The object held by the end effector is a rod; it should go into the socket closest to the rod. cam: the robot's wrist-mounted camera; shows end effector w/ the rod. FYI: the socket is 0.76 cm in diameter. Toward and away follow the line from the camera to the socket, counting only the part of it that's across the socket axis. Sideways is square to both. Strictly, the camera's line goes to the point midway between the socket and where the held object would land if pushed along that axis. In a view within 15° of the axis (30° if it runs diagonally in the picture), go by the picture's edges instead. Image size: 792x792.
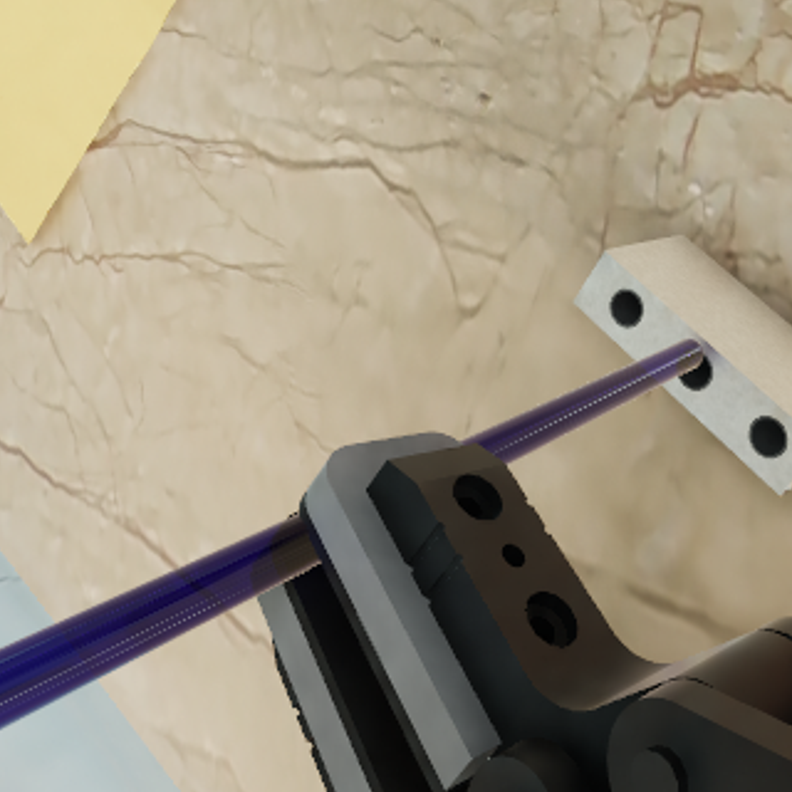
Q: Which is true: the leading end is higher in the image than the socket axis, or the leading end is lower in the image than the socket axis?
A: higher
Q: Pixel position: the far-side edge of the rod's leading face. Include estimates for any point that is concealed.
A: (684, 355)
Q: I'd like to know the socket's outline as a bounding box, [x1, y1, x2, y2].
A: [679, 352, 710, 388]
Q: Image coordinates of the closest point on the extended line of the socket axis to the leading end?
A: (692, 371)
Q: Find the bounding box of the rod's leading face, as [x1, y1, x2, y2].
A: [683, 338, 706, 363]
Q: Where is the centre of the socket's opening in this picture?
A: (694, 370)
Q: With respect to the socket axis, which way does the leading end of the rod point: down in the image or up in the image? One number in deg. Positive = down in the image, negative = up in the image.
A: -1.0
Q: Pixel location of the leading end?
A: (694, 351)
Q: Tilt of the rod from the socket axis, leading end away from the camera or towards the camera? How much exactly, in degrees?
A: away, 0.7°
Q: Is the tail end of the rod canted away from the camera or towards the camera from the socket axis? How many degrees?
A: towards, 0.7°
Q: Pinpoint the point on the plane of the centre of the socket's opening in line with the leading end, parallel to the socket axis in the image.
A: (696, 350)
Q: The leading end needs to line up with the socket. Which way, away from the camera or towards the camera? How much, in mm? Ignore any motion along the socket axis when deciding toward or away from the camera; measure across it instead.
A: away, 2.4 mm
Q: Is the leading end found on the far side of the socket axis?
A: no
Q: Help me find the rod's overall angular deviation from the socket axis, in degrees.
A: 1.2°
